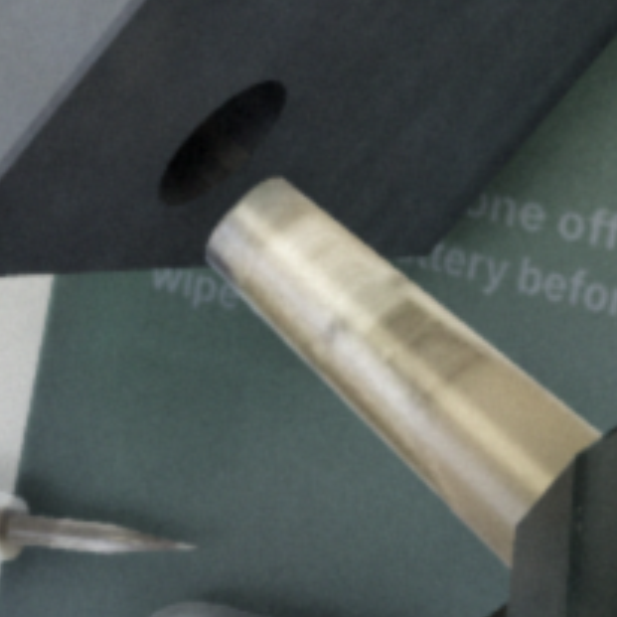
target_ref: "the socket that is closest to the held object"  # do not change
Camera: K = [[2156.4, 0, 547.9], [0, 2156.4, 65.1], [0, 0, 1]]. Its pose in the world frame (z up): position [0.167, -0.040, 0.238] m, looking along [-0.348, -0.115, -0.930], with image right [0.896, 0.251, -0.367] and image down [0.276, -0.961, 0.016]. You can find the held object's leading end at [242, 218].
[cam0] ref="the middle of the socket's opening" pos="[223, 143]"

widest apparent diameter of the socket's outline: 169 px
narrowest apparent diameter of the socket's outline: 58 px
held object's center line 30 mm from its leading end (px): [517, 466]
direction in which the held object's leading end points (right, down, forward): [-0.74, -0.63, 0.23]
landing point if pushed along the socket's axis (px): [181, 156]
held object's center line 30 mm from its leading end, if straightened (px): [503, 479]
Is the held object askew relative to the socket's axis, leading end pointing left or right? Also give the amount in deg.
left, 3 degrees
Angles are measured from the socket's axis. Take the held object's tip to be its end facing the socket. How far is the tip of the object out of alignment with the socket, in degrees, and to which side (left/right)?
3 degrees, left
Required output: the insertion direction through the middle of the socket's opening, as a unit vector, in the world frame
[-0.91, 0.42, 0.00]
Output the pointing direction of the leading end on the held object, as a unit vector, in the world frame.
[-0.92, 0.39, 0.05]
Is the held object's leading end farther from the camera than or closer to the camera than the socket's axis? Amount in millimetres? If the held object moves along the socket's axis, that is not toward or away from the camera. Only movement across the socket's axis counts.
closer, 5 mm
